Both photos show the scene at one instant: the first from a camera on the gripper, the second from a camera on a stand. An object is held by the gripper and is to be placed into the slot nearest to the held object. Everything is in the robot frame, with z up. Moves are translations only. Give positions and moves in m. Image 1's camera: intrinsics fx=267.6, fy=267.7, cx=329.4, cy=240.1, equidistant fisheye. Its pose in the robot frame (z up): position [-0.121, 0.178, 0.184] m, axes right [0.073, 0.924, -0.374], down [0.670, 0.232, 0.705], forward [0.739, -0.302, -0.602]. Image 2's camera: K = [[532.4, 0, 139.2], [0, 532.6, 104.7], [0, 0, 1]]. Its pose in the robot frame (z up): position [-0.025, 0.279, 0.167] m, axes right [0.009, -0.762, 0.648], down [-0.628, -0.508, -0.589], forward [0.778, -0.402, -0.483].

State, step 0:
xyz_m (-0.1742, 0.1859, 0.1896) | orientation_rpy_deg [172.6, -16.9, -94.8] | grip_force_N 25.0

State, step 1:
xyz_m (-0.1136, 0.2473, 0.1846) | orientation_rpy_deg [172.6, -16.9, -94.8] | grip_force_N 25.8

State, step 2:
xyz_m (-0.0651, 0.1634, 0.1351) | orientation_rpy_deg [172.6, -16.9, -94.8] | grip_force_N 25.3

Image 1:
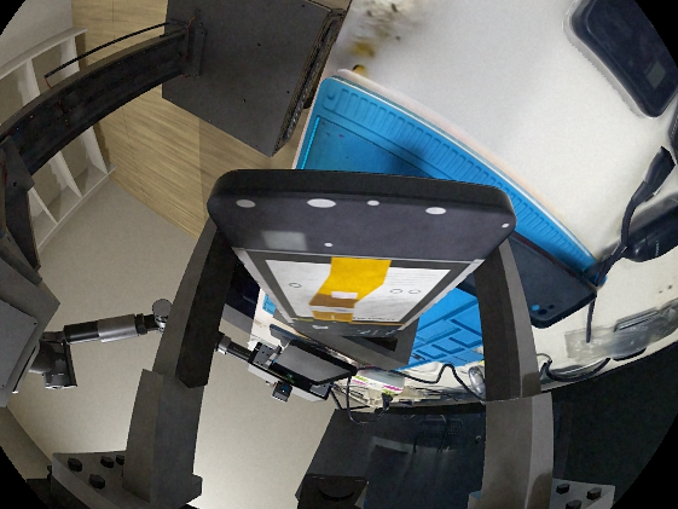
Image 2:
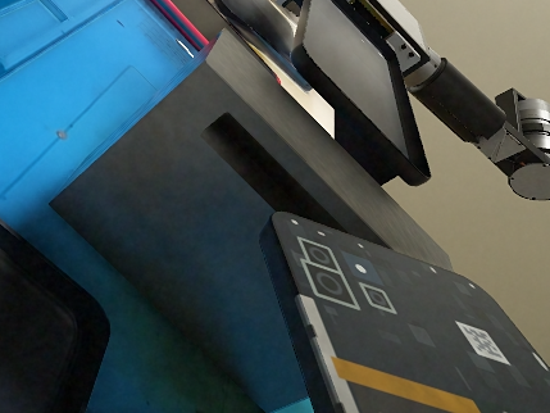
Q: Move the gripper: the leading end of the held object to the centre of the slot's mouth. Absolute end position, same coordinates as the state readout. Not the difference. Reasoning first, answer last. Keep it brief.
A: Now at (-0.0651, 0.1634, 0.1351)
Move by (0.0245, 0.0053, -0.0158)
x: -0.0651 + 0.0245 = -0.0406
y: 0.1634 + 0.0053 = 0.1687
z: 0.1351 - 0.0158 = 0.1193
Answer: (-0.0406, 0.1687, 0.1193)

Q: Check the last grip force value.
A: 25.3 N

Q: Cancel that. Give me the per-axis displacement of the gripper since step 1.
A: (0.0485, -0.0839, -0.0495)
